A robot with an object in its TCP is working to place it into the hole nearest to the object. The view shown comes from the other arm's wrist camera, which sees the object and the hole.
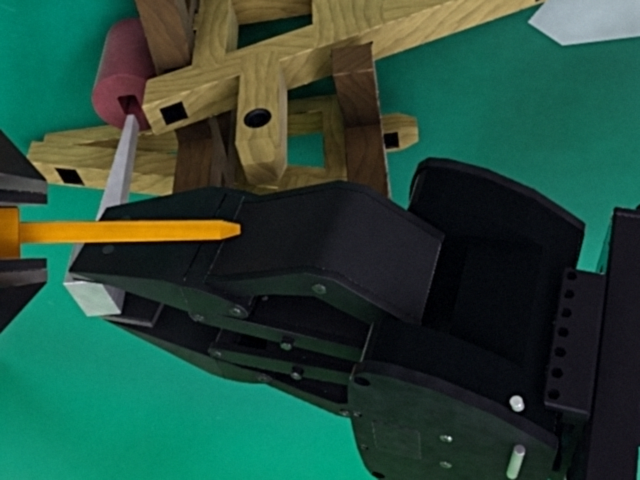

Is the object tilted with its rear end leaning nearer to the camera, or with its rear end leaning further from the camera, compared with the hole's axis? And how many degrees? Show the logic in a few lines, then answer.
Leading end at [133, 120]
50 mm back along its center line: [111, 216]
If it were straight, that would be at [115, 215]
The difference has a component of 1.7 px further from the camera
At about 1.75 px/mm, that's 1.7 / 1.75 = 1.0 mm
Its rear end leans asin(1.0 / 50) = 1° that way, so its leading end points nearer to the camera
Answer: 1° further

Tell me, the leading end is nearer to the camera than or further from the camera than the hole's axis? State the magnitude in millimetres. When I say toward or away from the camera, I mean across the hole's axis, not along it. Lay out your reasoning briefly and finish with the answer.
Leading end at [133, 120], hole at [129, 104]
Gap along the axis ≈ 2.3 mm
Pushed straight in, it lands at [134, 116]
Its miss has a component of 10.2 px further from the camera
Scale that way ≈ 1.84 px/mm
Offset = 10.2 / 1.84 = 5.5 mm
Answer: 5.5 mm further

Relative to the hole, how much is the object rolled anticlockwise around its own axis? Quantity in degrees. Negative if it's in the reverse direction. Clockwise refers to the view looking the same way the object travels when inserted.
0

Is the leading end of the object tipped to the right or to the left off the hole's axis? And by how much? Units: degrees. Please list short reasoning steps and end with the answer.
Leading end at [133, 120]
50 mm back along its center line: [111, 216]
If it were straight, that would be at [115, 215]
The difference has a component of 3.2 px to the left
At about 2.88 px/mm, that's 3.2 / 2.88 = 1.1 mm
Its rear end leans asin(1.1 / 50) = 1° that way, so its leading end points to the right
Answer: 1° right
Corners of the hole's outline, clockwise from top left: [116, 96], [135, 94], [143, 112], [125, 115]
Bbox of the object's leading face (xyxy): [127, 113, 139, 126]
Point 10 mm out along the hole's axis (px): [126, 122]
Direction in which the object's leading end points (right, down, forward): [0.01, -0.79, 0.62]
